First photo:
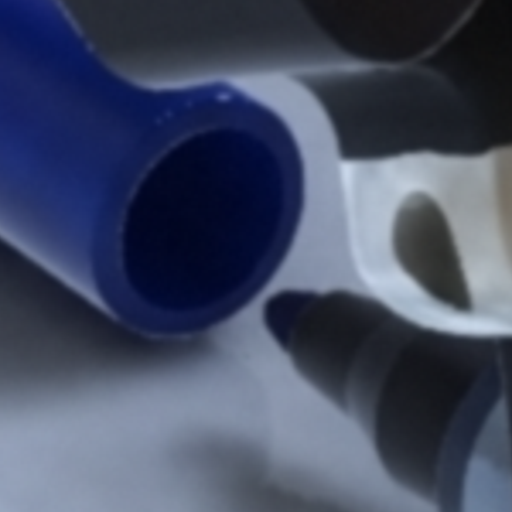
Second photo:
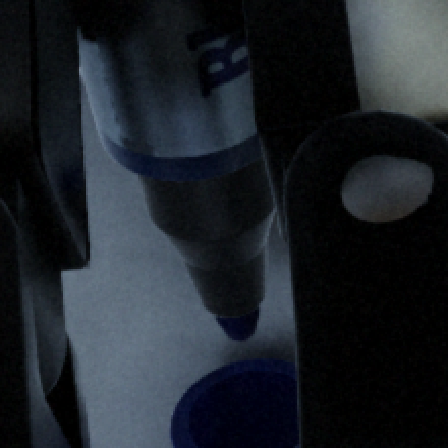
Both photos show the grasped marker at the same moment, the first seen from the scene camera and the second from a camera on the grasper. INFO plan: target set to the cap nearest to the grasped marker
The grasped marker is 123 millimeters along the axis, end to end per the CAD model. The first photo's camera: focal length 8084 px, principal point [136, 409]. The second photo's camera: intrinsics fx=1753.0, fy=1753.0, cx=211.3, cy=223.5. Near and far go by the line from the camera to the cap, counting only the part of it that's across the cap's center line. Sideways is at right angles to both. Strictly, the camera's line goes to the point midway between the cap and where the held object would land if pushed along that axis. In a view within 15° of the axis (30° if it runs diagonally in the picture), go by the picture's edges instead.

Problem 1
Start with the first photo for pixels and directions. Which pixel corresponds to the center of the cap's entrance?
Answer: [202, 219]
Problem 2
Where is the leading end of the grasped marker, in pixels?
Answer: [270, 305]
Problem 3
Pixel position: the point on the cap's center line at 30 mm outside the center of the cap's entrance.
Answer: [464, 394]
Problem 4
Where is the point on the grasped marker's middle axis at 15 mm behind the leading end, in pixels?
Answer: [401, 376]
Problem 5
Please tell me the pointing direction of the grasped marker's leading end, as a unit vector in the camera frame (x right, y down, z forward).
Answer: [-0.56, -0.32, 0.76]
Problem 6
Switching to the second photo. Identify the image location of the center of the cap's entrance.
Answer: [252, 416]
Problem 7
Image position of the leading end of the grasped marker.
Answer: [242, 338]
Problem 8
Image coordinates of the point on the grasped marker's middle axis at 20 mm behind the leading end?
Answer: [214, 200]
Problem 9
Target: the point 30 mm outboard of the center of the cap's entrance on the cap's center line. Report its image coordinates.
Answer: [205, 199]
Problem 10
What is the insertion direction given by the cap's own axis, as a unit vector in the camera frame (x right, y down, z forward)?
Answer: [0.16, 0.75, 0.64]
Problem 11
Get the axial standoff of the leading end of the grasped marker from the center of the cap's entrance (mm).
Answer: 9.2
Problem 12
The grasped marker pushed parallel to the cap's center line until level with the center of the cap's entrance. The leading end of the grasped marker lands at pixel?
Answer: [255, 399]
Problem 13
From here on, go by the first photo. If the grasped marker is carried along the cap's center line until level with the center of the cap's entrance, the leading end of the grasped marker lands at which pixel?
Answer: [192, 253]
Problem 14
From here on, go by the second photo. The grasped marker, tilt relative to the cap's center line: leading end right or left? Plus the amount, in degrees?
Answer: 0°
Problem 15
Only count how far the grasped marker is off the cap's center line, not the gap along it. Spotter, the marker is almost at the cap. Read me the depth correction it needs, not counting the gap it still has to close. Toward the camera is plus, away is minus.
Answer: +2.3 mm
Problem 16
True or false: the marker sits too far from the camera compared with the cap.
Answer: True
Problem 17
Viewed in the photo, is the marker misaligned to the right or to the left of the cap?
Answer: Right
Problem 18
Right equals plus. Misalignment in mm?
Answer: 0.7 mm
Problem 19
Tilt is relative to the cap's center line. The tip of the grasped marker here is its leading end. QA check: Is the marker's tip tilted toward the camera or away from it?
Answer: The tip is tilted 5° away from the camera.
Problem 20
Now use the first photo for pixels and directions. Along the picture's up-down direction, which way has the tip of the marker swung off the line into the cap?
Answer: Downward
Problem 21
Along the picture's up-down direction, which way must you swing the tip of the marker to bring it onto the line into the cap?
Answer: Upward
